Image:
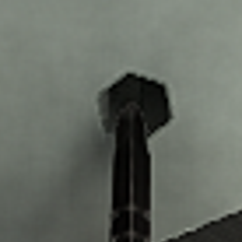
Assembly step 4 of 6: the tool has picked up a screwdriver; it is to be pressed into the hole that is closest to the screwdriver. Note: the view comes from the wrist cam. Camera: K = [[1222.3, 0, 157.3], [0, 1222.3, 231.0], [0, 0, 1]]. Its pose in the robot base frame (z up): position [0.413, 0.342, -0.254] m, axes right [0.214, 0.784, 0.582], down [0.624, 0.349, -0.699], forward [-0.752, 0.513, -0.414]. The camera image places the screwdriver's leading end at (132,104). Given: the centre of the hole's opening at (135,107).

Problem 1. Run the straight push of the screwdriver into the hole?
No. Tilt the screwdriver's tail end 13° closer to the camera, pivoting on its leading end. Then guide it straight in.
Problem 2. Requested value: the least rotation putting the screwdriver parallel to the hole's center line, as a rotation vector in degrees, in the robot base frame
[-3, -11, -6]
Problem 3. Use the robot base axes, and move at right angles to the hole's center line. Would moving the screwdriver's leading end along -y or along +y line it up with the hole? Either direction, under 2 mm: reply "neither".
neither
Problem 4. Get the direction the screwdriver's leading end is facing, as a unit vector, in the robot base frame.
[-0.97, 0.12, 0.20]
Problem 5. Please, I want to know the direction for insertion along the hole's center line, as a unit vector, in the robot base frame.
[-0.97, 0.23, 0.00]
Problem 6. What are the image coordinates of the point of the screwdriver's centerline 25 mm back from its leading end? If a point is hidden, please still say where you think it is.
(130,218)
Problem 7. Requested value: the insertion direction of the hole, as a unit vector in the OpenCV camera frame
[-0.03, -0.53, 0.85]
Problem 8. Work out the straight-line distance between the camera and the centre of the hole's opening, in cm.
18.9 cm
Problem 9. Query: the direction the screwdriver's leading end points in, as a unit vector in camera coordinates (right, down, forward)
[0.00, -0.70, 0.71]
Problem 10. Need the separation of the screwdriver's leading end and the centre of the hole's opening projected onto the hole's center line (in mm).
2.1 mm
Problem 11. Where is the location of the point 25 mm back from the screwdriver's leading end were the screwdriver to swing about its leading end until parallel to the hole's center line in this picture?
(134,185)
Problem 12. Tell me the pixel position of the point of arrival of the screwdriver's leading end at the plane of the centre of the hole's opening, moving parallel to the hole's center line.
(132,98)
